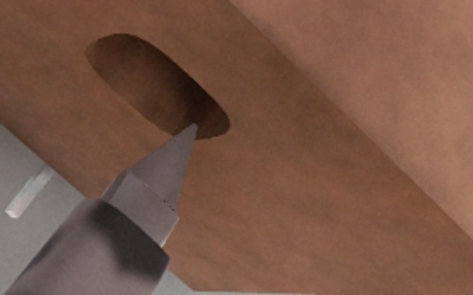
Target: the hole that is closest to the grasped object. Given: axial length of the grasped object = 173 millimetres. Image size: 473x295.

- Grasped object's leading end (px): [195, 125]

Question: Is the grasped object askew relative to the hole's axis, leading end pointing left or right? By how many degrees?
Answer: Right, 1°

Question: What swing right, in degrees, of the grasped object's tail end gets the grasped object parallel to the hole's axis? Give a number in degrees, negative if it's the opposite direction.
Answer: 1
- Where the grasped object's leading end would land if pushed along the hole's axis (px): [199, 118]
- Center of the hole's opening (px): [156, 89]
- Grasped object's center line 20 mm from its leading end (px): [105, 260]

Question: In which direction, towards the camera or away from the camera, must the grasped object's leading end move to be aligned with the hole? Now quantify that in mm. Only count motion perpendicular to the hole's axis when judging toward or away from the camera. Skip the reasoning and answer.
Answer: Towards, 0.1 mm

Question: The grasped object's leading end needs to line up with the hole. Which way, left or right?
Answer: Left
